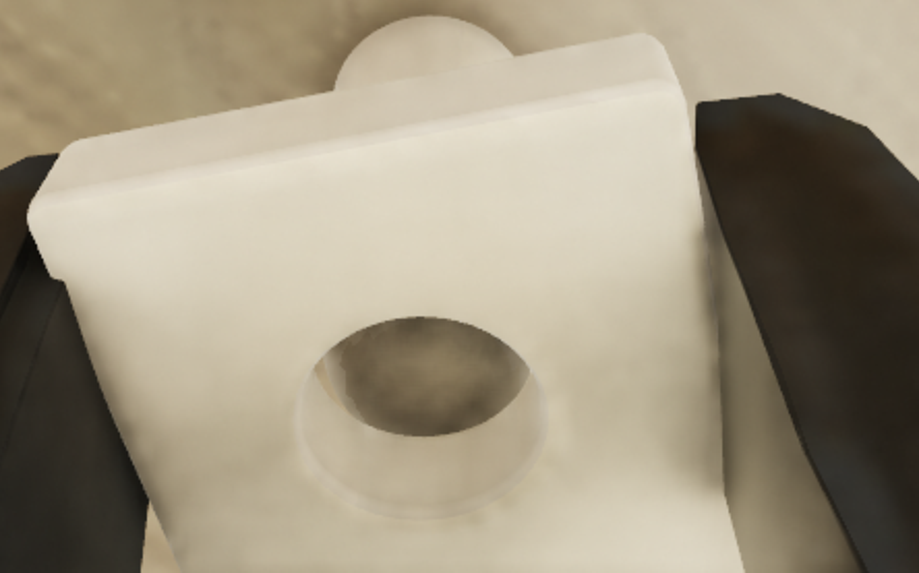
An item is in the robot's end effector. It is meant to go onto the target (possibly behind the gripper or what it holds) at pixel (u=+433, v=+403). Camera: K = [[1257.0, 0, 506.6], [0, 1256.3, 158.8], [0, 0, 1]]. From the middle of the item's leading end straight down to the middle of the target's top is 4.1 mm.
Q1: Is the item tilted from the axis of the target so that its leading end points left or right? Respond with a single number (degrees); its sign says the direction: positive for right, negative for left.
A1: 1

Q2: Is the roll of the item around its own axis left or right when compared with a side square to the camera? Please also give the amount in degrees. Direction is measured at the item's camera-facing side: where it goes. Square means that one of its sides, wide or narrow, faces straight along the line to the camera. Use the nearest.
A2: left, 14 deg

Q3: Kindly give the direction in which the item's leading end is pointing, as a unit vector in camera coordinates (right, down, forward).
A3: [-0.05, -0.45, 0.89]

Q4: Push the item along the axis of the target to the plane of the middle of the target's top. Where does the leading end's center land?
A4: [429, 312]

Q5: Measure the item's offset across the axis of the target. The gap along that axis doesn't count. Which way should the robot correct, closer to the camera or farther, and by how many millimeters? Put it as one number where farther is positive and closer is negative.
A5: +9 mm

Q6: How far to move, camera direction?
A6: 9 mm away from the camera.

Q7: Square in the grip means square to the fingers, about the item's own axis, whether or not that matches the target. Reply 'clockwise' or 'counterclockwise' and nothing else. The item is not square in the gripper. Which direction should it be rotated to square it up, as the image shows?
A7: clockwise

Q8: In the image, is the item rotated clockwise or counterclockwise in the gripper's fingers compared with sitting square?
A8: counterclockwise

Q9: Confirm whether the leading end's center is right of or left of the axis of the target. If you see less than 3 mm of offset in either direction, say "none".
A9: none
